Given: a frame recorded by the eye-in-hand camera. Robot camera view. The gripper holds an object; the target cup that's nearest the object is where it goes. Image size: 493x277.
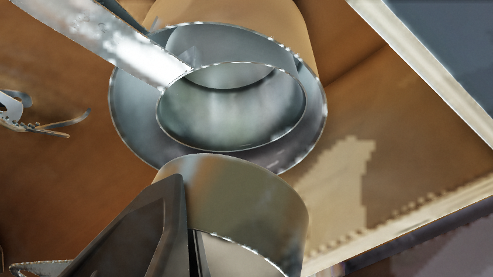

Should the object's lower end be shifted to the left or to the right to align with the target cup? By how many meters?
0.0060 m left
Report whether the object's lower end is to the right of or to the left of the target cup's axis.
Right
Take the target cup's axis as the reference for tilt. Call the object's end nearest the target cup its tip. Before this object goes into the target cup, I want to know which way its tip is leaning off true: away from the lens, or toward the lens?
Toward the lens
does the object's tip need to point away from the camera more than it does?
yes
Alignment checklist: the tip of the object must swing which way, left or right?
left
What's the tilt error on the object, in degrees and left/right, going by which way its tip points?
12.9° right
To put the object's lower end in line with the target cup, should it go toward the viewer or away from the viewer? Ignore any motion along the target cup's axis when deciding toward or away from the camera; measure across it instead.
Toward
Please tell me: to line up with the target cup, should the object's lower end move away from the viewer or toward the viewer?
Toward
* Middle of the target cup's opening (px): (218, 114)
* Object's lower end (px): (231, 201)
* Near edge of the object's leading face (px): (233, 152)
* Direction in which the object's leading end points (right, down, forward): [0.25, -0.76, 0.60]
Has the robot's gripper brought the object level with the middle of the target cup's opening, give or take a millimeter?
No
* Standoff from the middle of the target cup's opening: 0.0400 m
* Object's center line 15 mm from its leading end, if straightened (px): (229, 238)
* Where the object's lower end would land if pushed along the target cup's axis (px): (233, 118)
